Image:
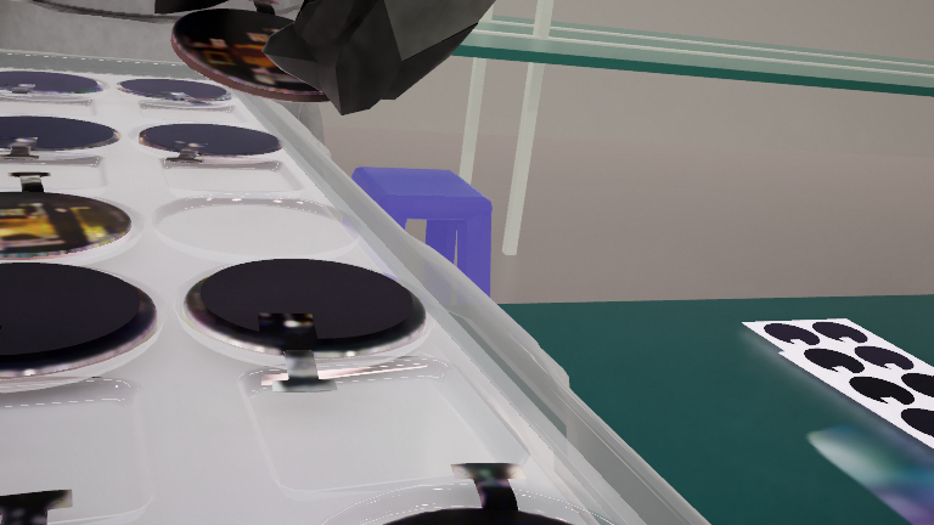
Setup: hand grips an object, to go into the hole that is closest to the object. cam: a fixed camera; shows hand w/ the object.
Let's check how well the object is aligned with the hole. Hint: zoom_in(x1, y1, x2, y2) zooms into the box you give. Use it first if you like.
zoom_in(90, 0, 500, 410)
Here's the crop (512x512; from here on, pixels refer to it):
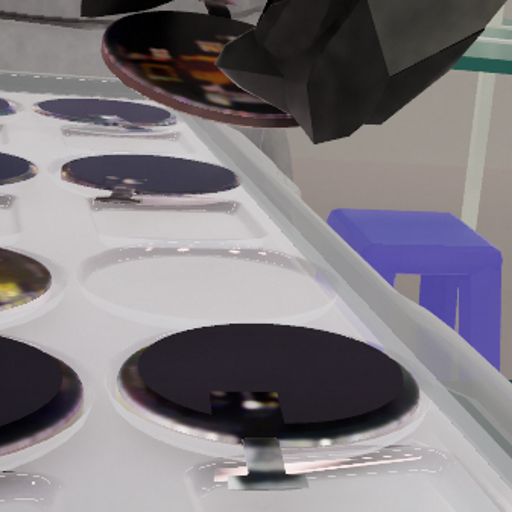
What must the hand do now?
Swing the object's rear end 7° to the left and 15° away from the viewer, pivoting on its bottom. Shift the object 13.8 mm toward the viewer. Then guide it straight in.
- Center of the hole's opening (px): [211, 276]
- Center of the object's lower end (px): [223, 74]
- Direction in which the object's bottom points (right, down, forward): [-0.29, 0.80, 0.52]
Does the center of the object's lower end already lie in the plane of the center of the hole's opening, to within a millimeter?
No
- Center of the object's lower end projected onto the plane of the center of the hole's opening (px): [214, 256]
